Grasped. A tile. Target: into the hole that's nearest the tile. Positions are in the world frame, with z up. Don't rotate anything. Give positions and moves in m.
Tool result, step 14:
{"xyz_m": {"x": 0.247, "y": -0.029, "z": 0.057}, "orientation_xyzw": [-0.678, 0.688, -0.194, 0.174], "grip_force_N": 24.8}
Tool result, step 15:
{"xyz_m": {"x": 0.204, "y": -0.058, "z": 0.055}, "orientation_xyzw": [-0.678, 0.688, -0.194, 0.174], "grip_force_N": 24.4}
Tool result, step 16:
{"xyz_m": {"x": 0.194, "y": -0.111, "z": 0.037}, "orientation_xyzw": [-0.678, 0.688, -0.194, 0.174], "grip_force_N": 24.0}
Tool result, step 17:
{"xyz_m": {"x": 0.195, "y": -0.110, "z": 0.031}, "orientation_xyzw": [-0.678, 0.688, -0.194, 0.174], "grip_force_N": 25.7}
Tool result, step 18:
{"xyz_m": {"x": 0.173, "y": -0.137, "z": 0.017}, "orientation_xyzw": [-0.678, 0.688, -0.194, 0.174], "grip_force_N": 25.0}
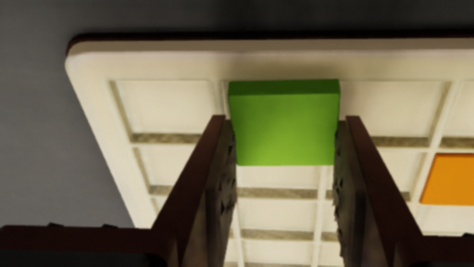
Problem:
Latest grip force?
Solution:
25.0 N
